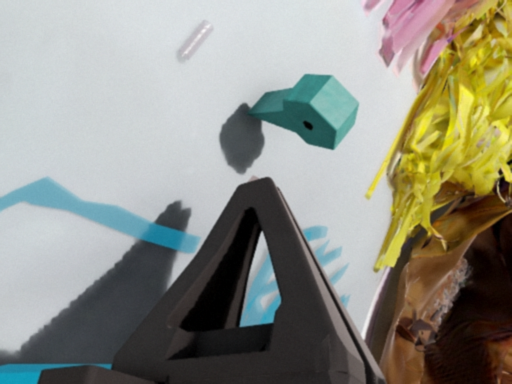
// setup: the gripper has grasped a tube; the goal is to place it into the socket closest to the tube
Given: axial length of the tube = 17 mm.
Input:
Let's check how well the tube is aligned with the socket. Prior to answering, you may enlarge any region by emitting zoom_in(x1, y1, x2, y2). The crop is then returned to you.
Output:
zoom_in(190, 100, 320, 230)
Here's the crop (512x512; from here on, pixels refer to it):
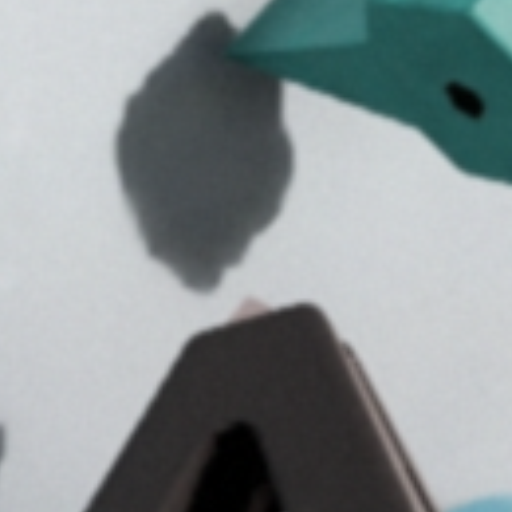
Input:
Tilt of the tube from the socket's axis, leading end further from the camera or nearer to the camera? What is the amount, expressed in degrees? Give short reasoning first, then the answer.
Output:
If it were straight, the tube would be seen about 73° from end-on
It's seen about 70° from end-on
Its rear end leans 73 - 70 = 3° nearer to the camera, so its leading end points further from the camera
Answer: 3 degrees further
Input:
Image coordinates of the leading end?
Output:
[261, 310]
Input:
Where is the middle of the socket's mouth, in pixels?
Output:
[466, 100]
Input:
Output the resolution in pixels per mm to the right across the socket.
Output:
9.3
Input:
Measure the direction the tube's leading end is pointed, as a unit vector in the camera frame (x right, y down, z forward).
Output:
[0.48, -0.82, 0.32]
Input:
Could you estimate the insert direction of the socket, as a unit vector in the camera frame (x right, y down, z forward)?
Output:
[0.62, -0.74, 0.26]
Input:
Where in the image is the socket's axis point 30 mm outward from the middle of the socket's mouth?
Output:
[296, 304]
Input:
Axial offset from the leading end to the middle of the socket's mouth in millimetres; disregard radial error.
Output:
33.0 mm
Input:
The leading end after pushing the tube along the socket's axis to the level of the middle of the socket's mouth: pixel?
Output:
[449, 85]
